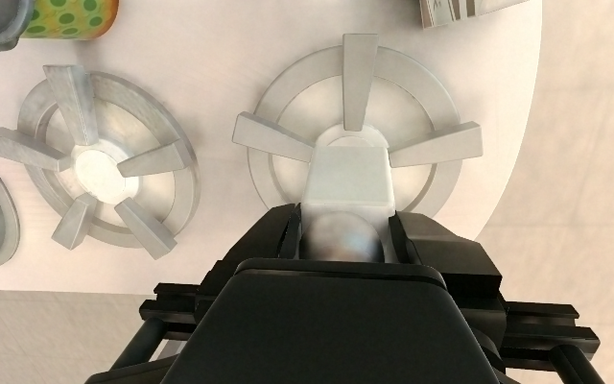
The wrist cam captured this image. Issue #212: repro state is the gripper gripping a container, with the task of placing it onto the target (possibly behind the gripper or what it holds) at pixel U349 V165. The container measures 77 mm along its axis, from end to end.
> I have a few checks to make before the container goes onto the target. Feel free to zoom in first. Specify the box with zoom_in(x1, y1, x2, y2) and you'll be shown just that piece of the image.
zoom_in(220, 50, 460, 290)
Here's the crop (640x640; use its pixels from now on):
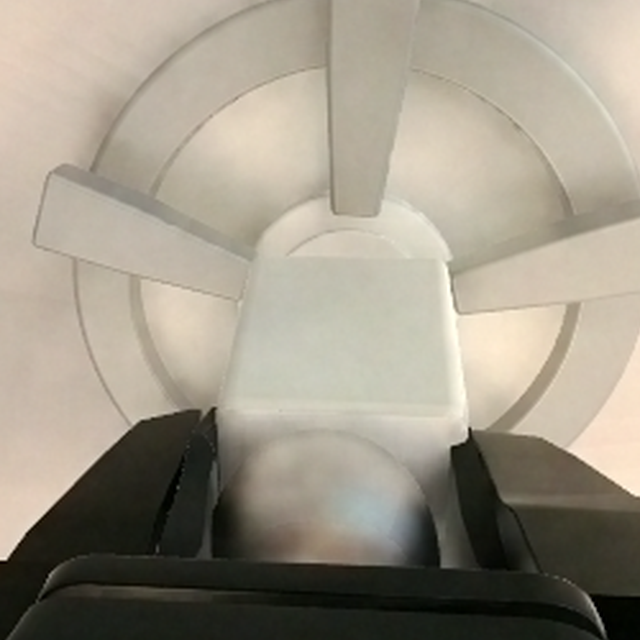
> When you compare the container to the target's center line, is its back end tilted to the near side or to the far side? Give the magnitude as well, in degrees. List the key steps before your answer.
If it were straight, the container would be seen about 23° from end-on
It's seen about 21° from end-on
Its back end leans 23 - 21 = 2° to the near side, so its leading end points to the far side
Answer: 2° to the near side
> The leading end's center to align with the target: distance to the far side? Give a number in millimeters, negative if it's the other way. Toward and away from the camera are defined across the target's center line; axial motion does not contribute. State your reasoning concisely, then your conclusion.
Leading end at (344, 348), target at (346, 309)
Gap along the axis ≈ 33.5 mm
Pushed straight on, it lands at (346, 288)
Its miss has a component of 20.1 px to the near side
Scale that way ≈ 4.24 px/mm
Offset = 20.1 / 4.24 = 4.7 mm
Answer: 4.7
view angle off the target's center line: 20°
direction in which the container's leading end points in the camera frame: [0.14, -0.40, 0.91]
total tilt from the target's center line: 2°
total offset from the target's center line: 4.8 mm
